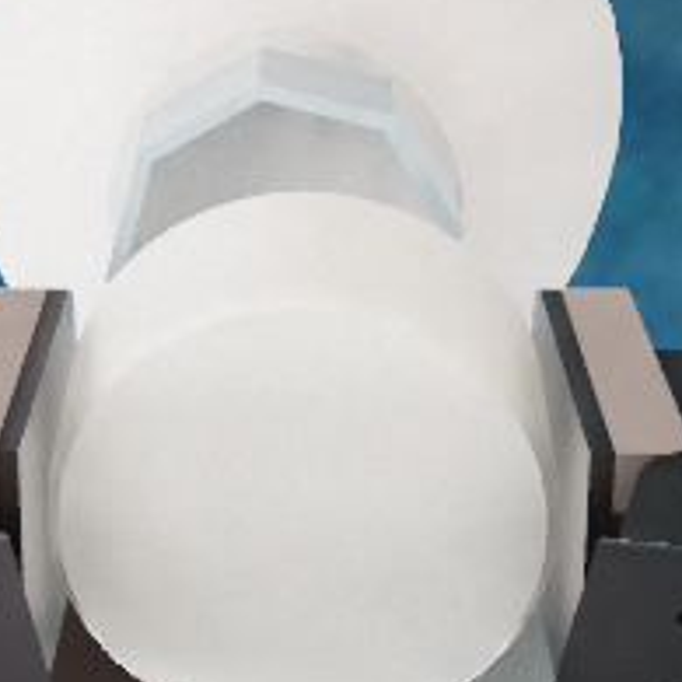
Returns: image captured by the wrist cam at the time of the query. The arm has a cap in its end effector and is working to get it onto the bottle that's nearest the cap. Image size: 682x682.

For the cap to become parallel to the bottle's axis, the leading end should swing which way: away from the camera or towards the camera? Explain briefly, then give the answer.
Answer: If it were straight, the cap would be seen about 21° from end-on
It's seen about 27° from end-on
Its tail end leans 27 - 21 = 6° away from the camera, so its leading end points towards the camera
Answer: away

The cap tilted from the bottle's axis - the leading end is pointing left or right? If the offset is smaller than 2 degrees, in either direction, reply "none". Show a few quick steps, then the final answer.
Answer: Leading end at (305, 413)
10 mm back along its center line: (302, 476)
If it were straight, that would be at (305, 462)
The difference has a component of 2.5 px left
At about 13.91 px/mm, that's 2.5 / 13.91 = 0.2 mm
Its tail end leans asin(0.2 / 10) = 1° that way, so its leading end points right
Answer: none

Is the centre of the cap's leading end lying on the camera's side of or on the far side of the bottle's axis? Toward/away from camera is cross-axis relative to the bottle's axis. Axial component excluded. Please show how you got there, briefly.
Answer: Leading end at (305, 413), bottle at (284, 257)
Gap along the axis ≈ 26.5 mm
Pushed straight on, it lands at (304, 303)
Its miss has a component of 46.0 px away from the camera
Scale that way ≈ 11.21 px/mm
Offset = 46.0 / 11.21 = 4.1 mm
Answer: far side
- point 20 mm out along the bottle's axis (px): (282, 333)
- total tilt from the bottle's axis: 6 degrees
